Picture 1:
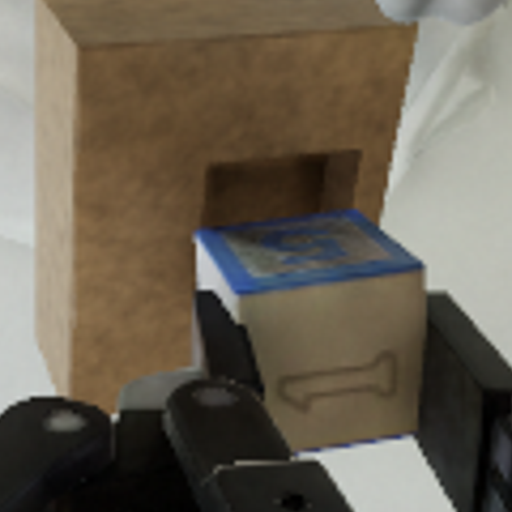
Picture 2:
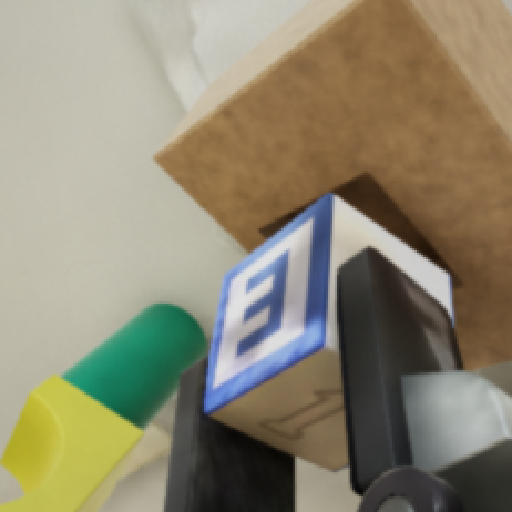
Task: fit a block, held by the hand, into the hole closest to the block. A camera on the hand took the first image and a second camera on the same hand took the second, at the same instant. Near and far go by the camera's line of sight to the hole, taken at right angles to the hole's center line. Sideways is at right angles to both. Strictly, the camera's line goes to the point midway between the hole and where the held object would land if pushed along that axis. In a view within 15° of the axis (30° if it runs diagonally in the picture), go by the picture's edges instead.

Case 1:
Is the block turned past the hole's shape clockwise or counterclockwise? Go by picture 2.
counterclockwise
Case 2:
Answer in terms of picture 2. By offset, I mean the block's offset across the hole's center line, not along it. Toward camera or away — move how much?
7 mm away from the camera.
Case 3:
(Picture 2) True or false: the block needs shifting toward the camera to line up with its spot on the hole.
False
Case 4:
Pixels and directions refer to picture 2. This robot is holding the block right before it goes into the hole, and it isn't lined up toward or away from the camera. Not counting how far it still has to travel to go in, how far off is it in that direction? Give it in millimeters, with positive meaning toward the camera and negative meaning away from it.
+7 mm
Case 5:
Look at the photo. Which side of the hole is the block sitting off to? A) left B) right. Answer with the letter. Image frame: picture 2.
A
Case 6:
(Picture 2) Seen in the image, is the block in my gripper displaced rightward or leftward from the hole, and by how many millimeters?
Leftward, 3 mm
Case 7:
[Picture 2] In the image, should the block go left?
No
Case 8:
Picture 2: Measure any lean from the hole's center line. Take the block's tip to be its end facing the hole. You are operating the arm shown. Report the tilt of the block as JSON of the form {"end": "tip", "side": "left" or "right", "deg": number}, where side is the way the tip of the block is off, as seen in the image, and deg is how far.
{"end": "tip", "side": "left", "deg": 16}
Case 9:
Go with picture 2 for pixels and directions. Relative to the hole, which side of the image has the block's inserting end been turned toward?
Left
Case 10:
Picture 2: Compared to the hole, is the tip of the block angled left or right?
Left.
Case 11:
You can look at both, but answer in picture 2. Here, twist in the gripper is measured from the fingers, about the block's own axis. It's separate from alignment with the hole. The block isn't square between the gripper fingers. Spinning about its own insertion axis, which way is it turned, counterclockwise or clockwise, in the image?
counterclockwise
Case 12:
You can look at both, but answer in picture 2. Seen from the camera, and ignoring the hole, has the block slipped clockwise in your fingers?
No
